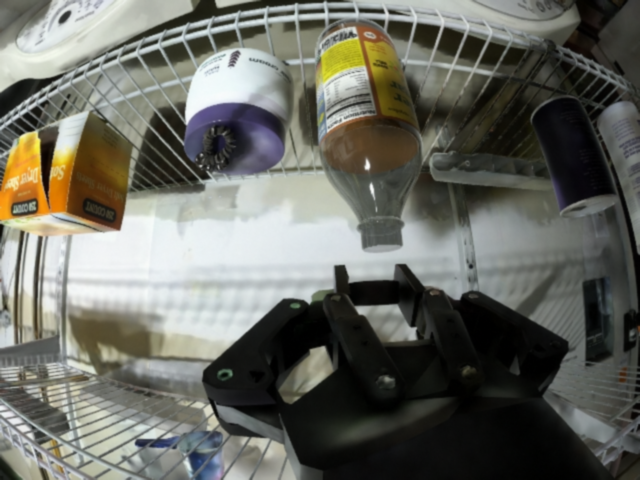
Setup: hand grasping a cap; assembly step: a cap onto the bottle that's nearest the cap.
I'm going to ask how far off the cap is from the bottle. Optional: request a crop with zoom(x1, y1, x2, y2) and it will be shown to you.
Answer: zoom(320, 220, 430, 330)
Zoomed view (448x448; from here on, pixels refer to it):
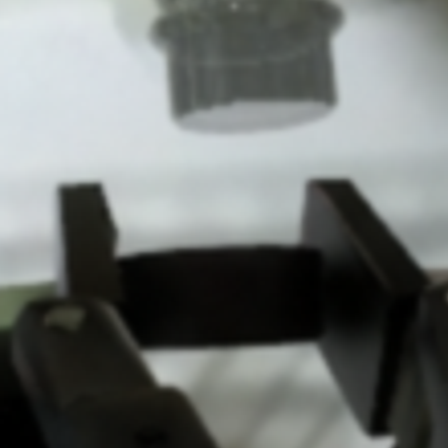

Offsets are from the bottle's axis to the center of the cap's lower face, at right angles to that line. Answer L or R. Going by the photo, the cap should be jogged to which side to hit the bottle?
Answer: R

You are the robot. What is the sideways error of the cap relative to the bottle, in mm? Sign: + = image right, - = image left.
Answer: -7 mm

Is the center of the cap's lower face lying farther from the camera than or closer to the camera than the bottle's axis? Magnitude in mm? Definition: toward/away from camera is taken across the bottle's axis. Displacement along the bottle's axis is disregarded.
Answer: Can't tell exactly from this view: somewhere between 4 mm closer and 9 mm farther. I'd look again from closer, or from another side.
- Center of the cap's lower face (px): (216,257)
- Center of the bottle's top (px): (253,119)
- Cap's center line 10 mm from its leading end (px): (218,327)
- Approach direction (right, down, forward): [-0.02, -0.97, 0.25]
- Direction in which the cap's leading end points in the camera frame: [-0.01, -0.97, 0.25]
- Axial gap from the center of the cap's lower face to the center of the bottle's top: 20 mm
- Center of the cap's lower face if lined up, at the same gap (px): (262,255)
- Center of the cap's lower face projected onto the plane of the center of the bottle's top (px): (208,120)
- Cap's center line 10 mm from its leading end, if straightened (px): (219,327)
